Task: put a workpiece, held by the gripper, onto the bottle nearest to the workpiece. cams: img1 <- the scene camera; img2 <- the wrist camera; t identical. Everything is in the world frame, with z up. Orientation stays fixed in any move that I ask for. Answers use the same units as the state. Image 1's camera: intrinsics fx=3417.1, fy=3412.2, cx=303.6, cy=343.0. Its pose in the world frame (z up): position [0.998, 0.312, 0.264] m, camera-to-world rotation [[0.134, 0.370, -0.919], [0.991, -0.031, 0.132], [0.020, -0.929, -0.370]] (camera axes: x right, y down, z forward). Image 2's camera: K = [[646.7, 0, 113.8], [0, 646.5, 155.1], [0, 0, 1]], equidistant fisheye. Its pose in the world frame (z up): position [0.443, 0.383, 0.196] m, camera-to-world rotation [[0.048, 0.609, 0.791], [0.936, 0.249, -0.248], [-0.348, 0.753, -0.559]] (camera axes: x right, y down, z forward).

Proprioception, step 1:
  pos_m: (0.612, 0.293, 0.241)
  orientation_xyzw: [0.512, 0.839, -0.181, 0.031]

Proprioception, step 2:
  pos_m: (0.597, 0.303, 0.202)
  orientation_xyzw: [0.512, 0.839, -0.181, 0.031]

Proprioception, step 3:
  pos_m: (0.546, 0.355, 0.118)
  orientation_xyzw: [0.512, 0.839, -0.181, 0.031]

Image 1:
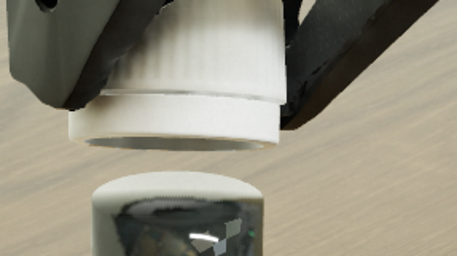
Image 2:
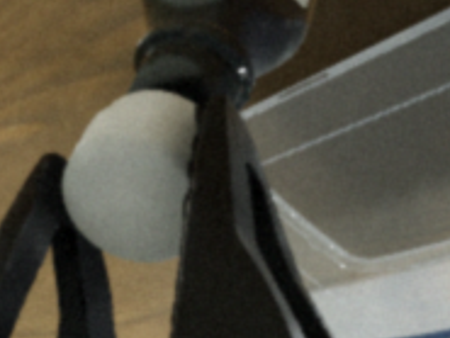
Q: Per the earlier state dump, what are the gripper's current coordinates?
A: (0.546, 0.355, 0.118)
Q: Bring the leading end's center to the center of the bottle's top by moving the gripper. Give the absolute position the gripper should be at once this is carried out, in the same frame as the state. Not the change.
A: (0.545, 0.356, 0.110)
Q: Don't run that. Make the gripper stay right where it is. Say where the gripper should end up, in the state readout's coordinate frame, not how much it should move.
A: (0.546, 0.355, 0.118)
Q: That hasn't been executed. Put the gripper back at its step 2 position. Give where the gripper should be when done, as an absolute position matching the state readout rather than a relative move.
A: (0.597, 0.303, 0.202)
